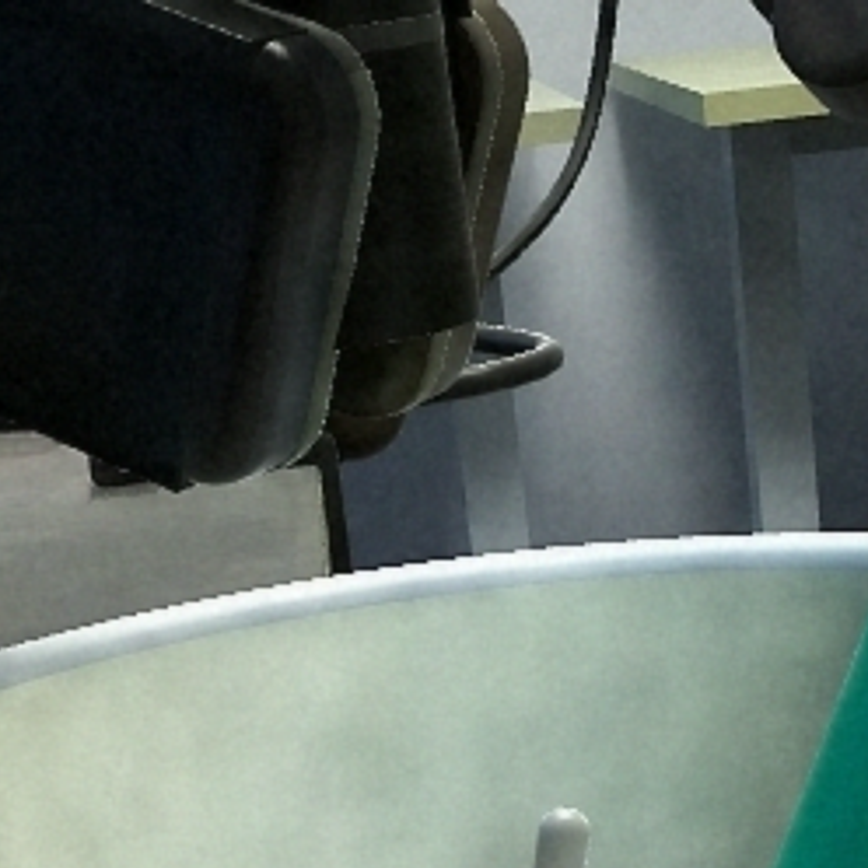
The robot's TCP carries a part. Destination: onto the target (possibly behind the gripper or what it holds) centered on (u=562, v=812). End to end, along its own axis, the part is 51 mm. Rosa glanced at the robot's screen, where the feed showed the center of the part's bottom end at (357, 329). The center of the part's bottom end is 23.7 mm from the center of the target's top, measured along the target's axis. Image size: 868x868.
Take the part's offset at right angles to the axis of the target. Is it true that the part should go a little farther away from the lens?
No

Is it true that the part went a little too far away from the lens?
Yes

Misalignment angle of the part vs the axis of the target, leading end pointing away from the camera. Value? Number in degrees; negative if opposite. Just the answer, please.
1

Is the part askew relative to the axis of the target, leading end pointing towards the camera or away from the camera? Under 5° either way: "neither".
neither

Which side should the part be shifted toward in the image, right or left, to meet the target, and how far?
Right, 7.2 mm

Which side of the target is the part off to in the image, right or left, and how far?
Left, 7.2 mm
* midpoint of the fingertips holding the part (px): (392, 258)
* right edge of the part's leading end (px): (482, 314)
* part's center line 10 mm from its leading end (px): (327, 118)
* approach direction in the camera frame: [0.10, 0.93, 0.35]
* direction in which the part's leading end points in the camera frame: [0.11, 0.92, 0.37]
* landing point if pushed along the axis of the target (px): (417, 791)
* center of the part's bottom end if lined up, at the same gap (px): (509, 331)
